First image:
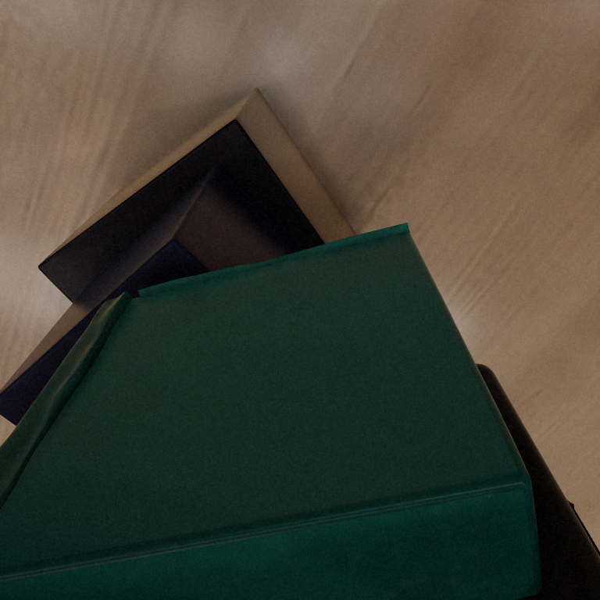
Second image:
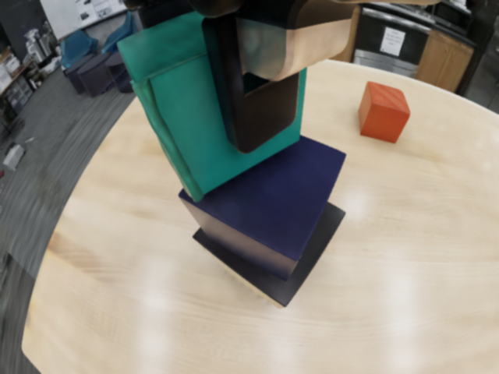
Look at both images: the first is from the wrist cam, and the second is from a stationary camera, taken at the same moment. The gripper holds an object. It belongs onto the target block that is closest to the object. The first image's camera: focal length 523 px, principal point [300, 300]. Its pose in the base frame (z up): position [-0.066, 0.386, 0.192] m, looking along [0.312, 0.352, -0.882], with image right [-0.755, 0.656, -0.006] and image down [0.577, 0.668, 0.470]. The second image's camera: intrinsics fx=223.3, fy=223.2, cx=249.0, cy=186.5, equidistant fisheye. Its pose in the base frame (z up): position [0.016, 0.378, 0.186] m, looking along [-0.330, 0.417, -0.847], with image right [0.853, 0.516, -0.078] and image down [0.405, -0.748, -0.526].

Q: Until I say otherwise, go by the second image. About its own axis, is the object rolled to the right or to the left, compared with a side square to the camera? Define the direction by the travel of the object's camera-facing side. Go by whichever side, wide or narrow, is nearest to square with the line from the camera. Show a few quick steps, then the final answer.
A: Across its leading end, its midline runs from [170, 161] to [266, 111]
Square to the camera, that would run from [166, 149] to [274, 121]
So it's rolled about 19° to the right
Final answer: right
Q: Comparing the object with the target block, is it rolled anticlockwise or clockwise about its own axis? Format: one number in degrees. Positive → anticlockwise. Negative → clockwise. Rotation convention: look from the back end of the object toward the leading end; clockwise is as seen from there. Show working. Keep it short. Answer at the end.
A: Across its leading end, its midline runs from [170, 161] to [266, 111]
Matched to the target block, that would run from [184, 175] to [249, 102]
So it's rolled about 25° clockwise
Final answer: -25
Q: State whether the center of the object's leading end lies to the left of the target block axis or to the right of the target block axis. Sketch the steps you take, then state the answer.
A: Leading end at [220, 134], target block at [266, 172]
Gap along the axis ≈ 5.9 mm
Pushed straight on, it lands at [222, 144]
Its miss has a component of 39.0 px to the left
Scale that way ≈ 2.53 px/mm
Offset = 39.0 / 2.53 = 15.4 mm
Final answer: left
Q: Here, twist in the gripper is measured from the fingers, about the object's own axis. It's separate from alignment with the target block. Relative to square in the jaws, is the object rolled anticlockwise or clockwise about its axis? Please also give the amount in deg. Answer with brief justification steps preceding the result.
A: Across its leading end, its midline runs from [170, 161] to [266, 111]
Square in the fingers, that would run from [172, 165] to [263, 109]
So it's rolled about 5° clockwise
Final answer: 5° clockwise
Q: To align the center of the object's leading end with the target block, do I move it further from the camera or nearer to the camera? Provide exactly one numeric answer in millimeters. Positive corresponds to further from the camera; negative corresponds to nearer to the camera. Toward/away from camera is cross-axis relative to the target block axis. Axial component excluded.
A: -17.8
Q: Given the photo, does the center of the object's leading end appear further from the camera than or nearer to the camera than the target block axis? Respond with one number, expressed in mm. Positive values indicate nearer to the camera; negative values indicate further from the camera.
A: -17.8
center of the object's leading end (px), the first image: [291, 385]
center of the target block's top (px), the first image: [180, 418]
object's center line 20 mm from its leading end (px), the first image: [287, 481]
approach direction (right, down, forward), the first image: [0.01, -0.47, 0.88]
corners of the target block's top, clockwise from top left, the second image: [245, 114], [348, 152], [298, 262], [175, 194]
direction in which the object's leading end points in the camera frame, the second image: [0.08, 0.52, 0.85]
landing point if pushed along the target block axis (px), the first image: [292, 363]
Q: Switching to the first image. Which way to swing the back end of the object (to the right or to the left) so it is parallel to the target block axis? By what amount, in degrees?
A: 0°
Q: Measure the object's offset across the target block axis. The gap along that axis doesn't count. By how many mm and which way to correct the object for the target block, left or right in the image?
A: 17.4 mm left
